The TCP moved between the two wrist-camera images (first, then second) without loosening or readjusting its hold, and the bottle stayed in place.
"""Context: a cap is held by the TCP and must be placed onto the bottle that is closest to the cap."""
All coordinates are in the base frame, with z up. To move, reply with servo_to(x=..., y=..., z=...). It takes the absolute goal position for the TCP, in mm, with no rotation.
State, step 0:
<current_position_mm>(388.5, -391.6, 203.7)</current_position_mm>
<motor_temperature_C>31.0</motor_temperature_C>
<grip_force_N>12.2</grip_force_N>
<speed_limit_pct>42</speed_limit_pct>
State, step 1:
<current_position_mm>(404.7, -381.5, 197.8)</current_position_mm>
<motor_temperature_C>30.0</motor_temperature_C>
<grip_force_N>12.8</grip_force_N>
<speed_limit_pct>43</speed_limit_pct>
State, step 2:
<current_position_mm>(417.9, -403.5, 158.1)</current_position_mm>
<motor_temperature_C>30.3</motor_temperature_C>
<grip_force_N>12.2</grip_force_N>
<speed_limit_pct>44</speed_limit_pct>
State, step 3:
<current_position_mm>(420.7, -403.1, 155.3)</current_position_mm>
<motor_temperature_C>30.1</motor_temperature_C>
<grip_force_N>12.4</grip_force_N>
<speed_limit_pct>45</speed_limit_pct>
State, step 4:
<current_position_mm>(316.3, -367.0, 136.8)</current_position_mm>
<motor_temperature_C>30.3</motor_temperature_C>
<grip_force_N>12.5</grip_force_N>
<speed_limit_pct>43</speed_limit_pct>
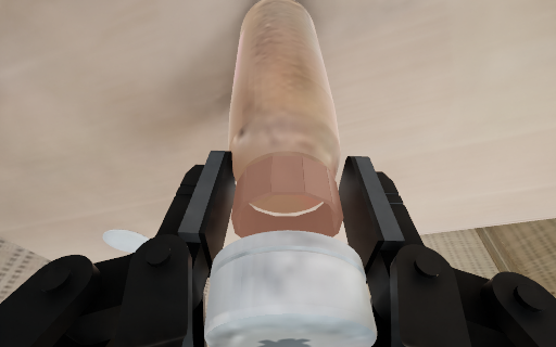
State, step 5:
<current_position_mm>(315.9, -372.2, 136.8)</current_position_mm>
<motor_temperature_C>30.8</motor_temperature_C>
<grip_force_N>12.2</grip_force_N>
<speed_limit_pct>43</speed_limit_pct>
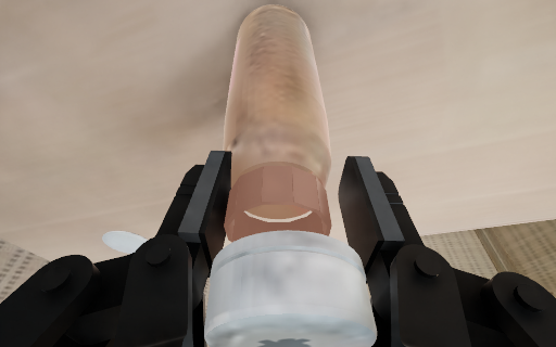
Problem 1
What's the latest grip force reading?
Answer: 12.2 N

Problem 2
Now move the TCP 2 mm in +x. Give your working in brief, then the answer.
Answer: Now at (315.9, -372.2, 136.8)
Move by (2.0, 0.0, 0.0)
x: 315.9 + 2.0 = 317.9
y: -372.2 + 0.0 = -372.2
z: 136.8 + 0.0 = 136.8
So: servo_to(x=317.9, y=-372.2, z=136.8)

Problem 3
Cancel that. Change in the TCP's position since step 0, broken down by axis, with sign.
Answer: (-72.6, 19.4, -66.9)
